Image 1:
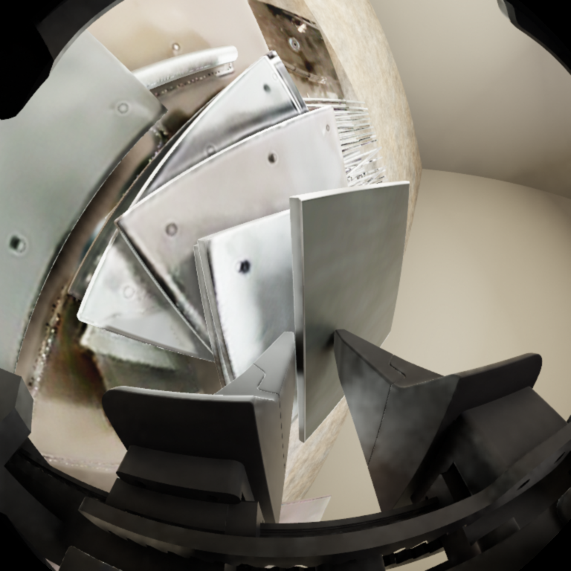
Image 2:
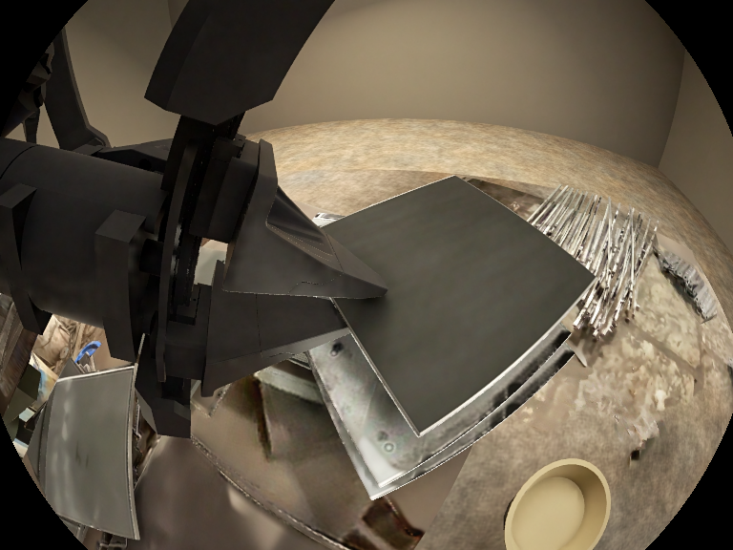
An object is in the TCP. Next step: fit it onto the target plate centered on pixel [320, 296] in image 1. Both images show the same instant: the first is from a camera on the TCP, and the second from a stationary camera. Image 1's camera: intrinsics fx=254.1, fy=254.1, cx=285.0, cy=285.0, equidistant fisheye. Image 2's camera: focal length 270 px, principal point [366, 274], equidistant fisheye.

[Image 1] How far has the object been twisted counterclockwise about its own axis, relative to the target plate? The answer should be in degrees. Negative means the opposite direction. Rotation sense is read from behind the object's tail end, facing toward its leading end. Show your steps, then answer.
Across its leading end, its midline runs from [353, 375] to [371, 183]
Matched to the target plate, that would run from [353, 375] to [371, 183]
So it's rolled about 0°
Answer: 0
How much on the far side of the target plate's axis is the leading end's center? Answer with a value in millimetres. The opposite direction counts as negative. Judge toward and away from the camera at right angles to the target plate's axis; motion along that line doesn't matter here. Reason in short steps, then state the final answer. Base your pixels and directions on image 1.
Image 1: leading end at [364, 298], target plate at [320, 296]
Image 2: leading end at [448, 259], target plate at [407, 288]
Let g be the gap along the axis, d the offset away from image 1's camera, and s the offset downward in image 1
s ≈ -4.7 mm
In image 1 it looks 24.1 mm out along the axis: 0.9 g + 0.43 d + 0.01 s = 24.1
In image 2 it looks 20.4 mm across the axis (right is positive): 0.99 d + 0.11 s = 20.4
Solving: g = 16.7 mm, d = 21.1 mm
Answer: 21.1
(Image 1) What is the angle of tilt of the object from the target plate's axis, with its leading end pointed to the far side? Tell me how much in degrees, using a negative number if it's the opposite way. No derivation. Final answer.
3
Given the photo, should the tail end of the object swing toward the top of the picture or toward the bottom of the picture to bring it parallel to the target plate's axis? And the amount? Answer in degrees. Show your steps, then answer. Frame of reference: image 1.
Leading end at [364, 298]
10 mm back along its center line: [380, 303]
If it were straight, that would be at [381, 303]
The difference has a component of 1.0 px toward the bottom of the picture
At about 1.84 px/mm, that's 1.0 / 1.84 = 0.5 mm
Its tail end leans asin(0.5 / 10) = 3° that way, so its leading end points toward the top of the picture
Answer: Up, 3°
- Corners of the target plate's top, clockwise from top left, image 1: [201, 240], [365, 190], [359, 314], [253, 437]
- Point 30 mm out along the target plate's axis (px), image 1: [376, 311]
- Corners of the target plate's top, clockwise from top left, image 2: [275, 279], [438, 214], [538, 295], [343, 423]
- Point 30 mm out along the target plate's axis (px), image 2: [410, 245]
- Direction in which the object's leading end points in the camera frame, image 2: [0.11, 0.66, 0.74]
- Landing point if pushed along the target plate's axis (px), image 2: [444, 281]
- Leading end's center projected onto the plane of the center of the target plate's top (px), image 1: [337, 292]
